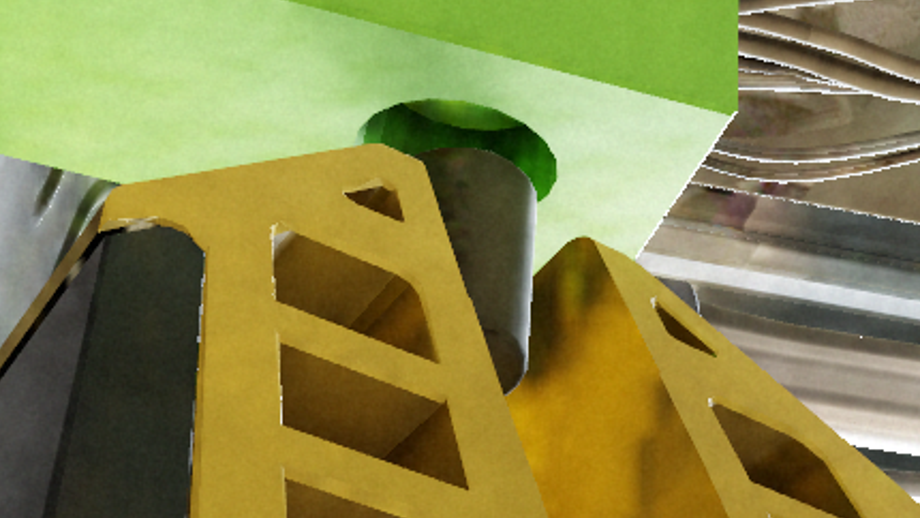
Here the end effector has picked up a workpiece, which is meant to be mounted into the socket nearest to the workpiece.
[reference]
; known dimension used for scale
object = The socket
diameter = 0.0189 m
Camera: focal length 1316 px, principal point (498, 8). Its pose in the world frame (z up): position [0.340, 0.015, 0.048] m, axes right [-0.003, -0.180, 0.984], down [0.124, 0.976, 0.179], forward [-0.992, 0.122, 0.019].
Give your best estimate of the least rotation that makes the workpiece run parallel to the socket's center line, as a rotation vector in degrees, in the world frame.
[-3, 3, 9]

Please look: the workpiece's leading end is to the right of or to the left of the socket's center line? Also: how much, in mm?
1 mm right

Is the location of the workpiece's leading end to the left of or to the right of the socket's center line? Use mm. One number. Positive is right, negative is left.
+1

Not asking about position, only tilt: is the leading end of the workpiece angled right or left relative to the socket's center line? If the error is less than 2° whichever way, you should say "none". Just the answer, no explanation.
Left

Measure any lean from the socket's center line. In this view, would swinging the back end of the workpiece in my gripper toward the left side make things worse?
No

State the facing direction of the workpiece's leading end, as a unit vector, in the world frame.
[-0.83, -0.55, -0.08]

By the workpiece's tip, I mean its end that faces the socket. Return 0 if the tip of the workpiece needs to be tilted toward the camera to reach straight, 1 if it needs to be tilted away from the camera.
0

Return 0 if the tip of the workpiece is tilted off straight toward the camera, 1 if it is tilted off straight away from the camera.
1

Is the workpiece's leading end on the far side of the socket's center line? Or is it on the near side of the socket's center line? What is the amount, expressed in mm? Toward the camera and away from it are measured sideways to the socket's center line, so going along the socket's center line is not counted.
1 mm to the near side

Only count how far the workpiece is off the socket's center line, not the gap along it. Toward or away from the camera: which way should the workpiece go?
Away from the camera

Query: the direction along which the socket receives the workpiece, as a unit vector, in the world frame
[-0.74, -0.67, 0.00]
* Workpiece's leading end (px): (459, 196)
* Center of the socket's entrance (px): (455, 162)
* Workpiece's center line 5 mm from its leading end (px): (457, 240)
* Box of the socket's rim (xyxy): [353, 99, 557, 219]
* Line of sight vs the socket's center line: 56°
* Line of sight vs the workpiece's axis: 49°
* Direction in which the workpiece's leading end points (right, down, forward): [0.03, -0.65, 0.76]
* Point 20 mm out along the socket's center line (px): (420, 361)
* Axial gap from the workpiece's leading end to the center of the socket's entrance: 4 mm
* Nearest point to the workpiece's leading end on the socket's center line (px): (448, 198)
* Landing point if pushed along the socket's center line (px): (466, 160)
